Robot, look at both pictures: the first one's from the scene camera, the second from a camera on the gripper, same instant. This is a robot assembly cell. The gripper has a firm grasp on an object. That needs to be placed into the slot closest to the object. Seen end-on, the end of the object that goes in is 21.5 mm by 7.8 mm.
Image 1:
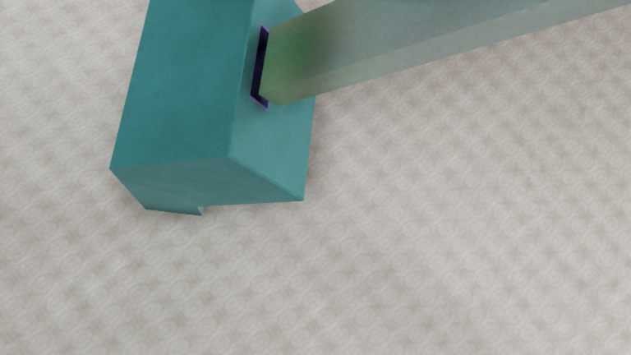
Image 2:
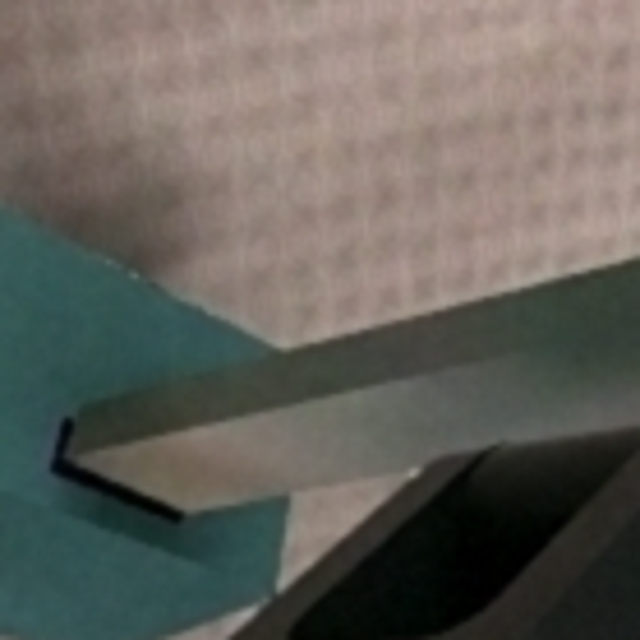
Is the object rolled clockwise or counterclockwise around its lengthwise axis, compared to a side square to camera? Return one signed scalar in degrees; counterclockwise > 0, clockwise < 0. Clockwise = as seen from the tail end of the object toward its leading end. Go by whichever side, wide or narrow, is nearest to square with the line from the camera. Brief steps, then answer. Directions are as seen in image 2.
Across its leading end, its midline runs from (127, 487) to (145, 433)
Square to the camera, that would run from (140, 488) to (132, 431)
So it's rolled about 31° clockwise
Final answer: -31

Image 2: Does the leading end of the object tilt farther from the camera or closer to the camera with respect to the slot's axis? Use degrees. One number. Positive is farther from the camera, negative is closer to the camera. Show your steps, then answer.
If it were straight, the object would be seen about 41° from end-on
It's seen about 34° from end-on
Its tail end leans 41 - 34 = 7° closer to the camera, so its leading end points farther from the camera
Final answer: +7

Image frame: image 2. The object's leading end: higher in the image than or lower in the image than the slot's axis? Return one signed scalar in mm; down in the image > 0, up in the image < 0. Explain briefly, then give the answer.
Leading end at (136, 460), slot at (123, 471)
Gap along the axis ≈ 2.5 mm
Pushed straight in, it lands at (124, 465)
Its miss has a component of 4.8 px up in the image
Scale that way ≈ 7.17 px/mm
Offset = 4.8 / 7.17 = 0.7 mm
Final answer: -0.7

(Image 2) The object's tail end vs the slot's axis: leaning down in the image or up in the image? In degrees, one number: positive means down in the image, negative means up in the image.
+7

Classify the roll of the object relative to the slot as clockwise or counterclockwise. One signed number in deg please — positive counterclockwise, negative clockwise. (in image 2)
-1
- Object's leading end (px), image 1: (273, 66)
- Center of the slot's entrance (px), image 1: (264, 66)
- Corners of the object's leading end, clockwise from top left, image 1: (269, 27), (287, 41), (277, 106), (258, 94)
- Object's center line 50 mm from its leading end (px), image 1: (437, 8)
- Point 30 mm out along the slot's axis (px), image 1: (361, 47)
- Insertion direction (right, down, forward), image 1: [-0.88, 0.07, 0.48]
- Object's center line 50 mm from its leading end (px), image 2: (377, 404)
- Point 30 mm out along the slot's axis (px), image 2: (268, 404)
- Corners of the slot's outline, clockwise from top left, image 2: (63, 415), (191, 469), (180, 525), (48, 473)
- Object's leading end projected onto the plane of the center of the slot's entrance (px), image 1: (265, 68)
